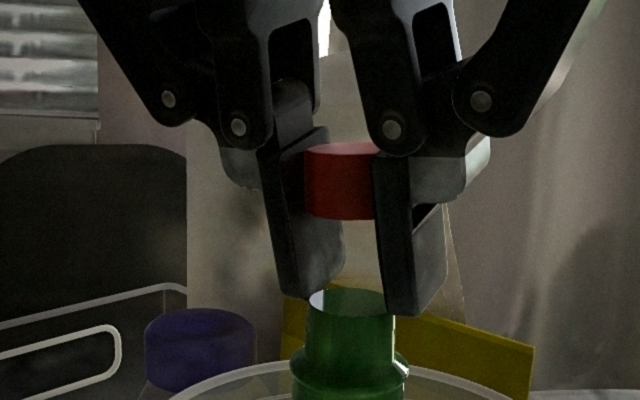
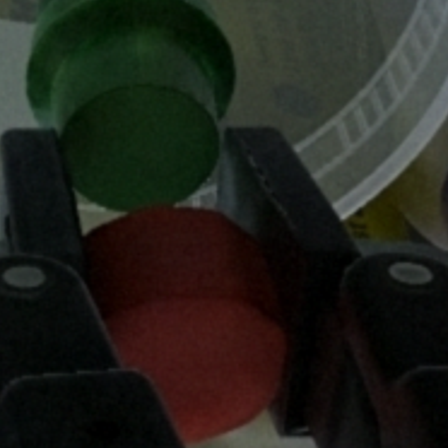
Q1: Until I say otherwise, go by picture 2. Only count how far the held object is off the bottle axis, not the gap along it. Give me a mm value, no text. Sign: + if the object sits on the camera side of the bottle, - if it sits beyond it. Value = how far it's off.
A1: -3.0

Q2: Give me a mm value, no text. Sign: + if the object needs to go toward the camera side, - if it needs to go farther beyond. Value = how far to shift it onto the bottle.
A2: 3.0

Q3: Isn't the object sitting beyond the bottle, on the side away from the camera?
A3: Yes

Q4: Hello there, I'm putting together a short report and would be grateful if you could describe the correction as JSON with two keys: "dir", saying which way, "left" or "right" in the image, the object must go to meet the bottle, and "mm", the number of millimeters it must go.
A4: {"dir": "left", "mm": 0.8}

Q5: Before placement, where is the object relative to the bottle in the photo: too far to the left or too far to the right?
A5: It's too far to the right.

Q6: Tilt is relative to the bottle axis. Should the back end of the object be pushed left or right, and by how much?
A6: Left, 5°

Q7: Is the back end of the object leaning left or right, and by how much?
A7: Right, 5°
